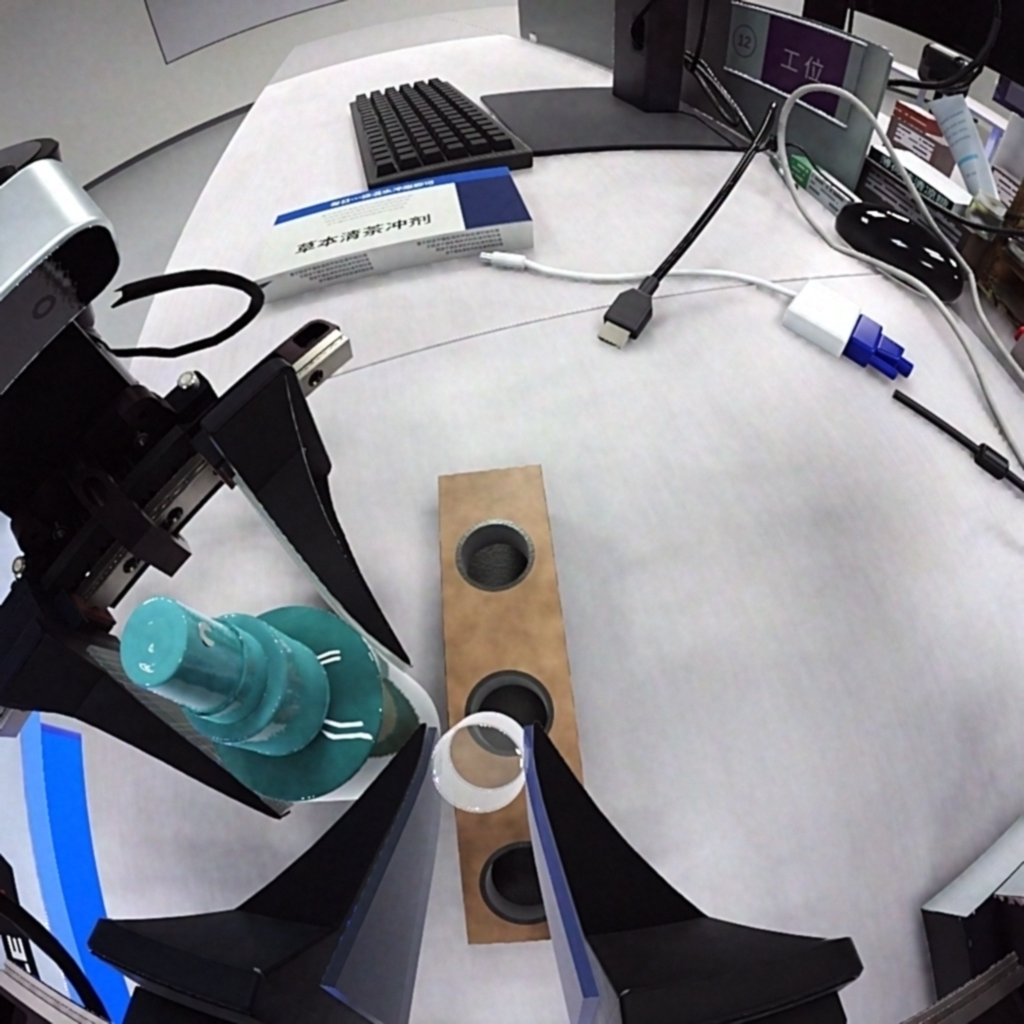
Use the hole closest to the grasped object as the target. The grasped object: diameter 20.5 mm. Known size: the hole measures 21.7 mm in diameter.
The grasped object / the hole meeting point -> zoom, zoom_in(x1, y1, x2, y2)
zoom_in(350, 630, 600, 880)
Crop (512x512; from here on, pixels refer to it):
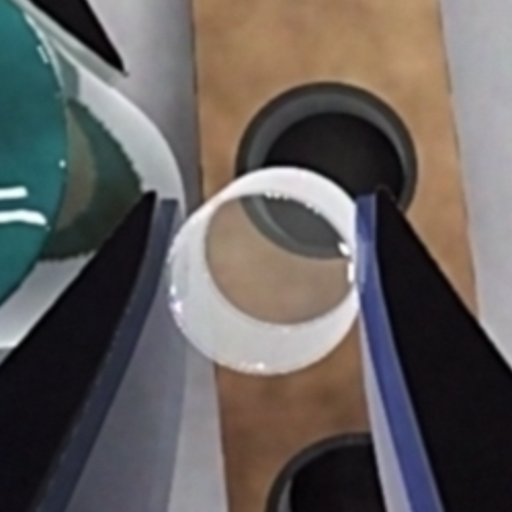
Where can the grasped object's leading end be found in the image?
[283, 249]
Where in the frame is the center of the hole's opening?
[325, 169]
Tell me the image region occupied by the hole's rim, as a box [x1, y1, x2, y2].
[246, 93, 405, 247]
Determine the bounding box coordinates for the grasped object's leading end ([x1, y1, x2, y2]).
[199, 167, 369, 330]
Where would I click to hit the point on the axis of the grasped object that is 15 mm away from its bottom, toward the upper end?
[271, 268]
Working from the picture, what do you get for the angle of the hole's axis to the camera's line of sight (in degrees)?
7.6
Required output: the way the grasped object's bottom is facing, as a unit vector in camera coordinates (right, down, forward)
[0.04, 0.33, 0.94]
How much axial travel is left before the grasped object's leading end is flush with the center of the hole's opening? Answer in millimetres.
Unclear from nearly end-on: probably 13 to 29 mm. A look from the side would help.
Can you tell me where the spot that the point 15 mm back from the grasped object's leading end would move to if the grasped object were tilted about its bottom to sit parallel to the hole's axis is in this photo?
[268, 244]
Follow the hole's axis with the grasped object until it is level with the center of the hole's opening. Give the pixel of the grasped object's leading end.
[295, 254]
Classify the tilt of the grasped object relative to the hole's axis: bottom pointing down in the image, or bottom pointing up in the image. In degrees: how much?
10.0° up
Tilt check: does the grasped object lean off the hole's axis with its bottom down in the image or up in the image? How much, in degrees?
10.0° up
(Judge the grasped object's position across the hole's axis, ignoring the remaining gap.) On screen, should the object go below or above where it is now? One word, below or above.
above
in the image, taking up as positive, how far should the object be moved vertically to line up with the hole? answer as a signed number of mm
+11.9 mm
